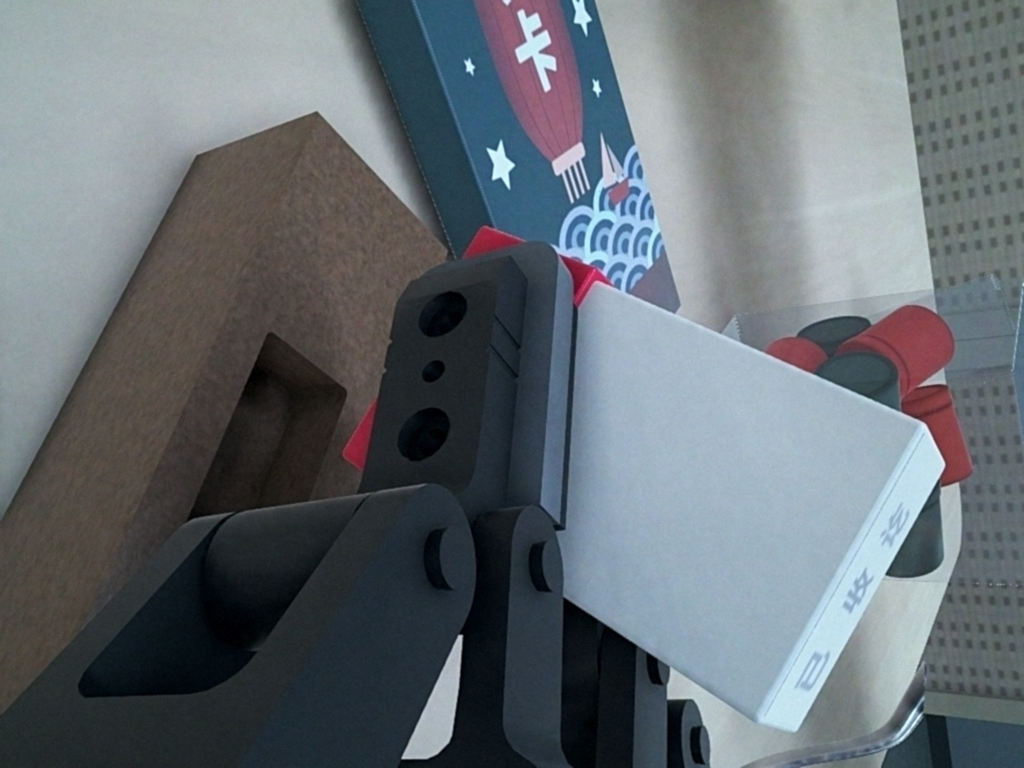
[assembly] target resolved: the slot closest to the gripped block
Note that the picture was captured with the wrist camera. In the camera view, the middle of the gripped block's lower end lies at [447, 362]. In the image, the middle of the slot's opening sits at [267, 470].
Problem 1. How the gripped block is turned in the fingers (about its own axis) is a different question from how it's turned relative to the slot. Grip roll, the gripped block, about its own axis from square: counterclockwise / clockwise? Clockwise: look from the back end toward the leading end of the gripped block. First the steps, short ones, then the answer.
Across its leading end, its midline runs from [379, 474] to [514, 253]
Square in the fingers, that would run from [367, 466] to [524, 264]
So it's rolled about 9° counterclockwise
So: Counterclockwise
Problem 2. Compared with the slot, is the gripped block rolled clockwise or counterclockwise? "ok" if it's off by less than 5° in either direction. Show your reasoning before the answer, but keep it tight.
Across its leading end, its midline runs from [379, 474] to [514, 253]
Matched to the slot, that would run from [368, 467] to [523, 263]
So it's rolled about 8° counterclockwise
So: Counterclockwise
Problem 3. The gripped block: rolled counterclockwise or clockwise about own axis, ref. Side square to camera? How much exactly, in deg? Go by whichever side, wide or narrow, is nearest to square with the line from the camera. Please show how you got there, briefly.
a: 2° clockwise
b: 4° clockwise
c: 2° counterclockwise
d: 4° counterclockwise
Across its leading end, its midline runs from [379, 474] to [514, 253]
Square to the camera, that would run from [385, 476] to [509, 249]
So it's rolled about 4° clockwise
So: b
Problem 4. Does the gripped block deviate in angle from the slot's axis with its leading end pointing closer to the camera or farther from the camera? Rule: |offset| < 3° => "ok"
Farther
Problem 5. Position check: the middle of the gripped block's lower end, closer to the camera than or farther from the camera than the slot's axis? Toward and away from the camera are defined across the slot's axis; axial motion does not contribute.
Farther
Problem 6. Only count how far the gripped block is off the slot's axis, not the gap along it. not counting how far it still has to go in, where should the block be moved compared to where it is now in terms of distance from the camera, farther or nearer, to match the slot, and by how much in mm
nearer, 11.2 mm
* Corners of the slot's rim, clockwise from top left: [269, 329], [348, 391], [265, 617], [164, 570]
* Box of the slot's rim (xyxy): [164, 329, 348, 617]
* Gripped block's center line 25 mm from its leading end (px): [570, 429]
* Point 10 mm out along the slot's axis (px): [312, 469]
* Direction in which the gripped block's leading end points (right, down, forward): [-0.68, -0.36, 0.64]
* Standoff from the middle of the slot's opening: 28.3 mm
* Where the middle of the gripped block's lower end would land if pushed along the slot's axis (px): [314, 379]
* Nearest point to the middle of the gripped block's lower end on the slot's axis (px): [405, 465]
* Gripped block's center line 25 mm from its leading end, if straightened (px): [595, 344]
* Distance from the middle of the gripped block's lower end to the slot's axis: 17.9 mm
